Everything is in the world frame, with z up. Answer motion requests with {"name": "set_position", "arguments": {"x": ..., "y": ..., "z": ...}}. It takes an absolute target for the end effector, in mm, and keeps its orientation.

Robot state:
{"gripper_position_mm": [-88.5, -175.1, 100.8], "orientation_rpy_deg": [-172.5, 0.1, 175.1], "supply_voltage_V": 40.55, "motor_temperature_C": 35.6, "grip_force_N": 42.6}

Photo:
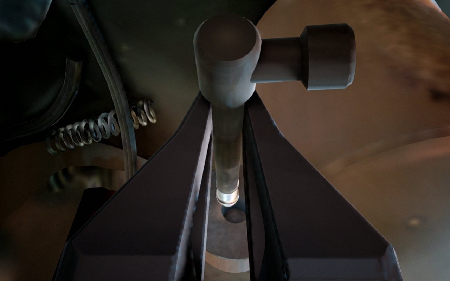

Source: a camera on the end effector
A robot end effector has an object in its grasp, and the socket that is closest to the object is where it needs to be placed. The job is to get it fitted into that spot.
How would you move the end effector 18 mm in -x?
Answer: {"name": "set_position", "arguments": {"x": -106.5, "y": -175.1, "z": 100.8}}
